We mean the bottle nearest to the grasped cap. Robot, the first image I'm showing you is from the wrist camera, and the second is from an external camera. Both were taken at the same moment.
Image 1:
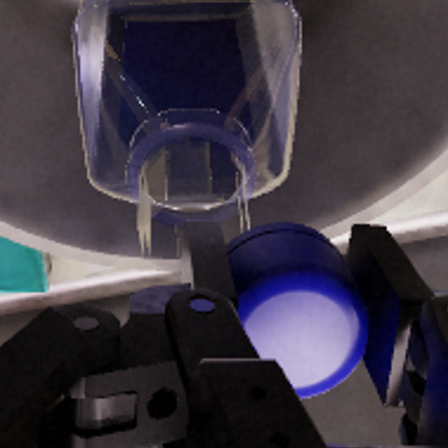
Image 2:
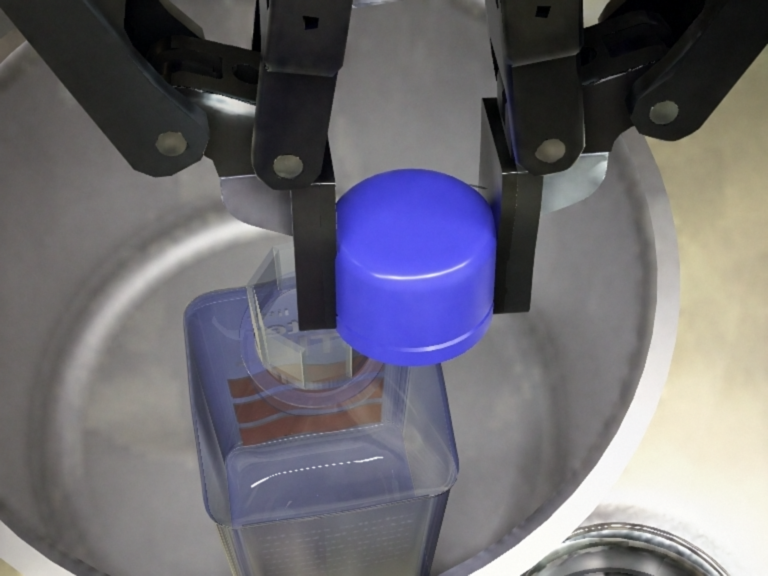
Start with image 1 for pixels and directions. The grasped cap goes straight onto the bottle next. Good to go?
Not yet. Tilt the grasped cap's tail end 3.3° to the left and 18.1° further from the camera, pivoting on its leading end. Shift the grasped cap 17.1 mm to the left and 10.8 mm nearer to the camera. Then guide it straight on.
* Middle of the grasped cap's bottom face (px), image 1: [277, 287]
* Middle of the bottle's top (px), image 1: [194, 236]
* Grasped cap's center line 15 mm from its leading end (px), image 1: [289, 321]
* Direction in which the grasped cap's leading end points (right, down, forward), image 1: [-0.03, -0.37, 0.93]
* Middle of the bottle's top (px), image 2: [311, 293]
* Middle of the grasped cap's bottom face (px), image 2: [411, 303]
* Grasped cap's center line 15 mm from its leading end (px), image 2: [411, 247]
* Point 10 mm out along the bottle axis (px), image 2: [310, 271]
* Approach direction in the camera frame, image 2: [-0.02, 0.43, 0.90]
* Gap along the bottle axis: 7.8 mm
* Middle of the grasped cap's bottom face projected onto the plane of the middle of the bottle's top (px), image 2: [409, 319]
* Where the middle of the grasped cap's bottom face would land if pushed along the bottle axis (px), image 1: [273, 263]
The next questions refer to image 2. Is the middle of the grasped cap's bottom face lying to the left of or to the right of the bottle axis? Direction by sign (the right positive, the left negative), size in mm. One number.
19.5
